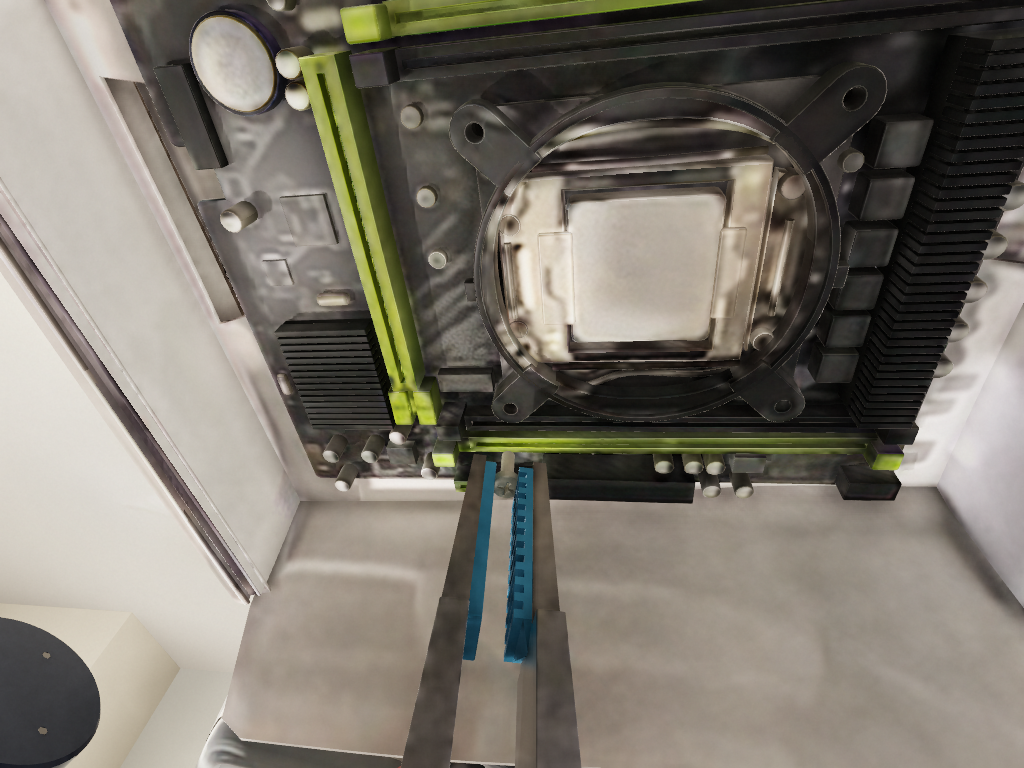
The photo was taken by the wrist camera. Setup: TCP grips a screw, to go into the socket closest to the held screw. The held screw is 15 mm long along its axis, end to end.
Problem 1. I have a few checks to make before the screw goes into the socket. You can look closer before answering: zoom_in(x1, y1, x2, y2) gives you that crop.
zoom_in(410, 370, 550, 510)
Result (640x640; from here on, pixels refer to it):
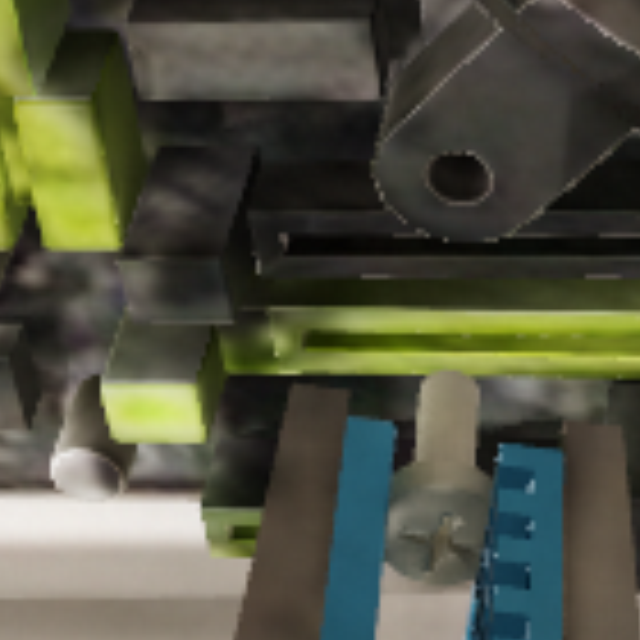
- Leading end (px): (449, 389)

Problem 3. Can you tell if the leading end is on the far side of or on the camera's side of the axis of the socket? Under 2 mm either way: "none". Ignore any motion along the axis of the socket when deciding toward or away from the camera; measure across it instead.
Far side

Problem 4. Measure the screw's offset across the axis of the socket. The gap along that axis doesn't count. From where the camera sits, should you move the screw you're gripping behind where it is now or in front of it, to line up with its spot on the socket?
In front

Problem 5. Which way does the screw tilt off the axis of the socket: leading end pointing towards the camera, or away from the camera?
Away

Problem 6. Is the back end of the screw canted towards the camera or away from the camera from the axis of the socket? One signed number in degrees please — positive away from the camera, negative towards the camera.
-6
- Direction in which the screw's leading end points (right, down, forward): [0.04, -0.51, 0.86]
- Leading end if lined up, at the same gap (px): (439, 277)
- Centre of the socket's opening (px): (458, 178)
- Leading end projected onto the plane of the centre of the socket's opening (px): (467, 287)

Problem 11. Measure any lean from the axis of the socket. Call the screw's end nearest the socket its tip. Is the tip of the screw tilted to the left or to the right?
The tip is tilted to the left.

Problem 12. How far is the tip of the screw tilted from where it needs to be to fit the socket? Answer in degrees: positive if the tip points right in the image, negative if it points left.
-4°
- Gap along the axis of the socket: 10.3 mm
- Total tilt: 7°
